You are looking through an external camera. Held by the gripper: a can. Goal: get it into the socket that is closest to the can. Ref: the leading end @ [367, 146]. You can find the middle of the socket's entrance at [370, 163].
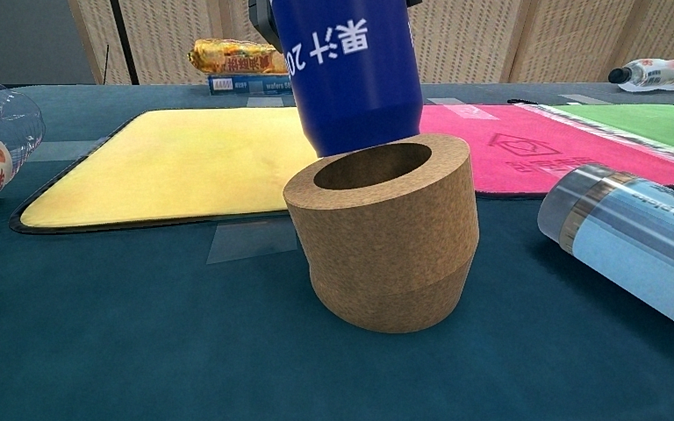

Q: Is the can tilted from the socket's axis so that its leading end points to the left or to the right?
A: left
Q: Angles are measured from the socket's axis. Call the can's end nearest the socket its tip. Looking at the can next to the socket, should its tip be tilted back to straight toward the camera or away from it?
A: Its tip should be tilted back away from the camera.
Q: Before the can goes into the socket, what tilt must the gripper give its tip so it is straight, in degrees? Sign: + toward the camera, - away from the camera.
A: -13°
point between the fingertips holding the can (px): [339, 11]
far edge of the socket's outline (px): [366, 148]
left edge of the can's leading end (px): [317, 157]
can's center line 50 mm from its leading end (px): [343, 33]
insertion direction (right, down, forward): [0.27, 0.87, 0.40]
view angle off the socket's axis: 73°
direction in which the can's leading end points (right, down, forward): [0.23, 0.95, 0.20]
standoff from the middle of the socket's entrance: 8 mm
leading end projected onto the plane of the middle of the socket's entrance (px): [371, 161]
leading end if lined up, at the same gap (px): [366, 147]
